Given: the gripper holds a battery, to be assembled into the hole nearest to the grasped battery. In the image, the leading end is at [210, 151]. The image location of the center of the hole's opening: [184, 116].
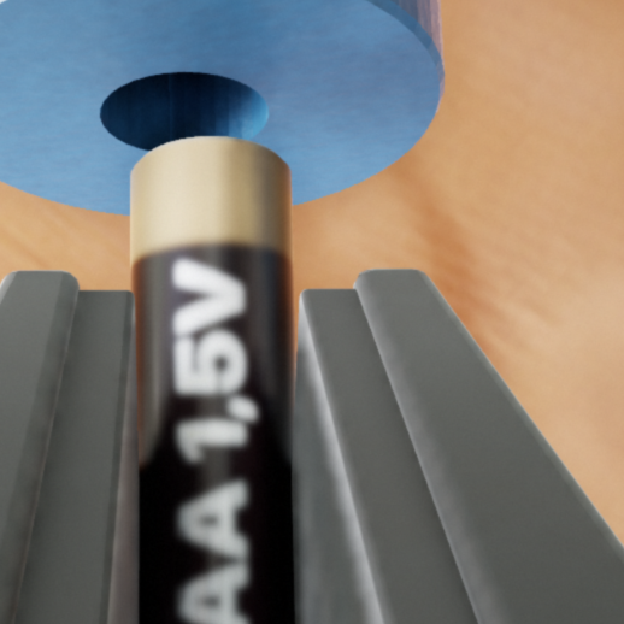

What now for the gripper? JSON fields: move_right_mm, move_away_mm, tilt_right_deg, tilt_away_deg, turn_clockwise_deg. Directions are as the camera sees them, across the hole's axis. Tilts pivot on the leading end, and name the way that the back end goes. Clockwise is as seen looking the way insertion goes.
{"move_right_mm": -1.7, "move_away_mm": 2.5, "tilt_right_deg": 0, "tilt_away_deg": 0, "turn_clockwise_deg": 0}
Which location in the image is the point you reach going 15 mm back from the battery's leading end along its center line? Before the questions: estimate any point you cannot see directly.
[213, 374]
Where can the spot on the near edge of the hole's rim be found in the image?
[182, 72]
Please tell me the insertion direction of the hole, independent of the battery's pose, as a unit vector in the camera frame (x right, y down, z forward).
[-0.01, -0.98, 0.21]
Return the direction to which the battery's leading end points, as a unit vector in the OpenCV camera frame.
[-0.01, -0.98, 0.20]
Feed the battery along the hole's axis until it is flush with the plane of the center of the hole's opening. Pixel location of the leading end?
[209, 96]
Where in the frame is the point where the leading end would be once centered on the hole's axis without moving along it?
[185, 168]
